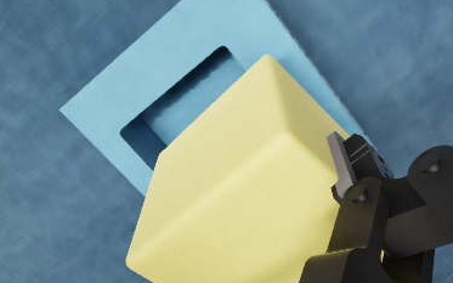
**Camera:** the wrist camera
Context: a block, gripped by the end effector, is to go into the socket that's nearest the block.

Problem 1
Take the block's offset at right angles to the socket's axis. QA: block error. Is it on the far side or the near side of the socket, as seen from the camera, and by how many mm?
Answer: Near side, 7.3 mm
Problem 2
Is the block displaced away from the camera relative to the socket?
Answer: No
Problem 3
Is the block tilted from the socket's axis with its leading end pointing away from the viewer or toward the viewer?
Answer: Toward
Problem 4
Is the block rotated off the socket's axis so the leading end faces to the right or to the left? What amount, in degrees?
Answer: 6° left
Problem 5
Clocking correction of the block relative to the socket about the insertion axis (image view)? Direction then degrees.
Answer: CW 5 deg
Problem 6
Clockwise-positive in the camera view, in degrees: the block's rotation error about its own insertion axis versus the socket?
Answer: -5°
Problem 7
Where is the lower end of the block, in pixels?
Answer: (263, 154)
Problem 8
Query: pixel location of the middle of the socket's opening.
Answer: (214, 143)
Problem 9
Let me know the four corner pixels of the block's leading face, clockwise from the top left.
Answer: (156, 155), (267, 50), (368, 153), (261, 233)
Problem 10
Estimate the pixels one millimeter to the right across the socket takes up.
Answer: 2.0
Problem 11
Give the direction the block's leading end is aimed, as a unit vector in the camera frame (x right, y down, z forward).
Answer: [-0.05, -0.52, 0.85]
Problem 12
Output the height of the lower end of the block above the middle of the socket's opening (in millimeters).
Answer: 18.4
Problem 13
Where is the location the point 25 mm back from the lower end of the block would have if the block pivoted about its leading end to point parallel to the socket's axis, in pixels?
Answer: (262, 177)
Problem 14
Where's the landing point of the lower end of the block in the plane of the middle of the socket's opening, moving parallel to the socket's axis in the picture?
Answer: (264, 141)
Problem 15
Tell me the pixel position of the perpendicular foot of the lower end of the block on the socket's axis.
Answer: (209, 157)
